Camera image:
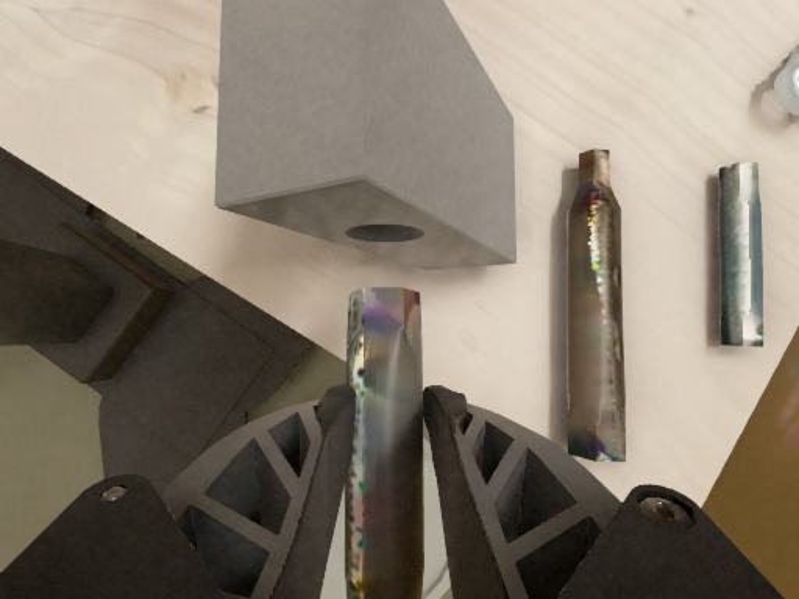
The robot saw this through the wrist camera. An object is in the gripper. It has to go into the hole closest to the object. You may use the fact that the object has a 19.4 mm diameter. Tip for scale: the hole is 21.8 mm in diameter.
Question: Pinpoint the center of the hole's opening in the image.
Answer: [384, 234]
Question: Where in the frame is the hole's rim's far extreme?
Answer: [384, 242]
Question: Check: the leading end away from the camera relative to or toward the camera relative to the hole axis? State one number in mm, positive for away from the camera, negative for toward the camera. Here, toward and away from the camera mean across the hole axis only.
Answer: -5.6
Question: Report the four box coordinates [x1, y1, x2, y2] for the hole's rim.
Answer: [344, 224, 424, 242]
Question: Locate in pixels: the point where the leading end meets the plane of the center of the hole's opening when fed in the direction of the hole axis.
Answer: [384, 229]
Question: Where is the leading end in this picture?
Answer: [384, 292]
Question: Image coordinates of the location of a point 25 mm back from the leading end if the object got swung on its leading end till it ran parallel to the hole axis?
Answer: [384, 390]
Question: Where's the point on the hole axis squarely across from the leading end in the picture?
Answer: [384, 294]
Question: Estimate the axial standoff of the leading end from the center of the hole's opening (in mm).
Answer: 16.5
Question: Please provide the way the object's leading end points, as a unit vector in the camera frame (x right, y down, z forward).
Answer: [-0.01, -0.99, 0.13]
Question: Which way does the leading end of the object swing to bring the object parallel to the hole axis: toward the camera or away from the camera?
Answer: toward
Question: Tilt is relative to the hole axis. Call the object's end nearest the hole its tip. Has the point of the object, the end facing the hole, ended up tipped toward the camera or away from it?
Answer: Away from it
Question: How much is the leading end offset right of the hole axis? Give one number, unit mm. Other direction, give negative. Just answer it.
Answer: 0.1
